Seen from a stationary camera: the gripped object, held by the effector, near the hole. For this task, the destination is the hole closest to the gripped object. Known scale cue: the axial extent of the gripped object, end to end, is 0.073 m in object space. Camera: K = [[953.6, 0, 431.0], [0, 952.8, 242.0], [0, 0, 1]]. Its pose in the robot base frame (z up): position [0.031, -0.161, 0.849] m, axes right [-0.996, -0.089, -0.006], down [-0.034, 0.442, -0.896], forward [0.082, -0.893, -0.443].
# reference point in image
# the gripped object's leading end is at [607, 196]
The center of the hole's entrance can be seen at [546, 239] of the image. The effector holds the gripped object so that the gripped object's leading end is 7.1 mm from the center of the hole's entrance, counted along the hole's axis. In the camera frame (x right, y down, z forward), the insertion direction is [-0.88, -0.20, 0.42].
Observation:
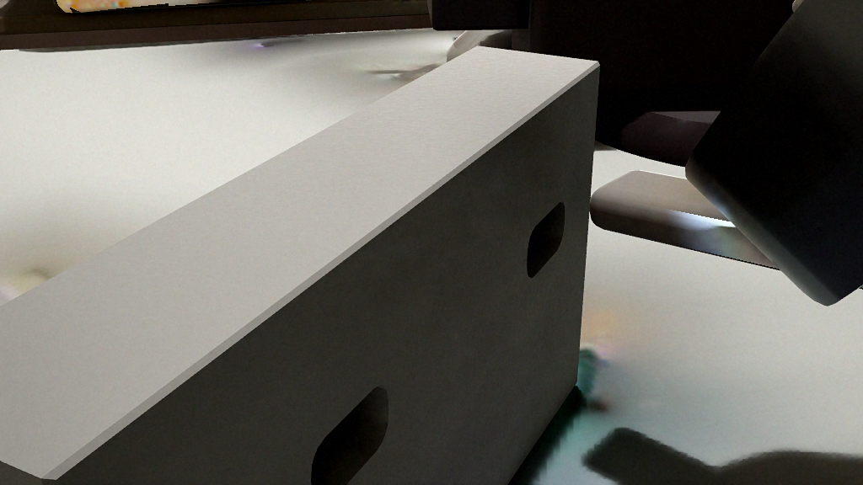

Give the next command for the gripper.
Swing the gripped object's rear end 13.8 degrees away from the camera, pivoting on its leading end. Move the gripped object 9.5 mm down in the image and 6.6 mm towards the camera. Then push it straight in.

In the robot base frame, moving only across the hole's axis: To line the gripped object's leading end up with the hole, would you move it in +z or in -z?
-z

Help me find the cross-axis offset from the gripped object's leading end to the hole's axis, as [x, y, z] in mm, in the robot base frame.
[3.9, 9.3, -5.7]

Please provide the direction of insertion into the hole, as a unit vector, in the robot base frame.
[0.92, -0.39, 0.00]

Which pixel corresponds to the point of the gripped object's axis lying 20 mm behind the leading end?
[713, 217]

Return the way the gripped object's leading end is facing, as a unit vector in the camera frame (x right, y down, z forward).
[-0.75, -0.21, 0.63]

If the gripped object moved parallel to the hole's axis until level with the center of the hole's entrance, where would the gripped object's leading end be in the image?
[569, 188]

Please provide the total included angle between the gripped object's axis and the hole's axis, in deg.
13.9 degrees
